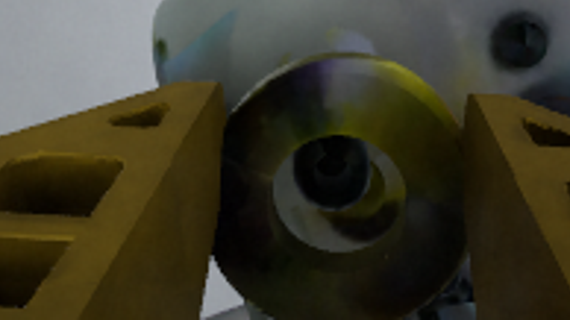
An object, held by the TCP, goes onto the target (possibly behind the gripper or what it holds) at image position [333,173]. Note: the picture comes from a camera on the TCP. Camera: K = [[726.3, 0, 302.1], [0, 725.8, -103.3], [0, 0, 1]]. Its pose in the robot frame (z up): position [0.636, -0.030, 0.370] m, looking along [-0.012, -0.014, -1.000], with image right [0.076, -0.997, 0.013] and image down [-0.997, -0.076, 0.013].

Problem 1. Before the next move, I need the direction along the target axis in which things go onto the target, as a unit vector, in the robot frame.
[0.00, 0.00, -1.00]

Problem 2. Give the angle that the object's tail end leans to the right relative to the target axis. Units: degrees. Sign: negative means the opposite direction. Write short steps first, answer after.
Leading end at (336, 184)
10 mm back along its center line: (333, 222)
If it were straight, that would be at (341, 218)
The difference has a component of 7.7 px to the left
At about 8.32 px/mm, that's 7.7 / 8.32 = 0.9 mm
Its tail end leans asin(0.9 / 10) = 5° that way, so its leading end points to the right
Final answer: -5

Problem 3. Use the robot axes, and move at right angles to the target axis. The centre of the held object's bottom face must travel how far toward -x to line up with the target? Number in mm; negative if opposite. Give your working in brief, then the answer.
Move to the right ≈ -0.2 mm, along [0.22, -0.98, 0.00]
Move away from the viewer ≈ 0.2 mm, along [-0.98, -0.22, 0.00]
x: -0.2 × 0.22 + 0.2 × -0.98 = -0.2 mm
Final answer: 0.2

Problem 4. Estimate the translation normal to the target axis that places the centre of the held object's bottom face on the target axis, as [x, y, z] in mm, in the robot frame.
[-0.2, 0.1, 0.0]
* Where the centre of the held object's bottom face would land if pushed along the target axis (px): (334, 172)
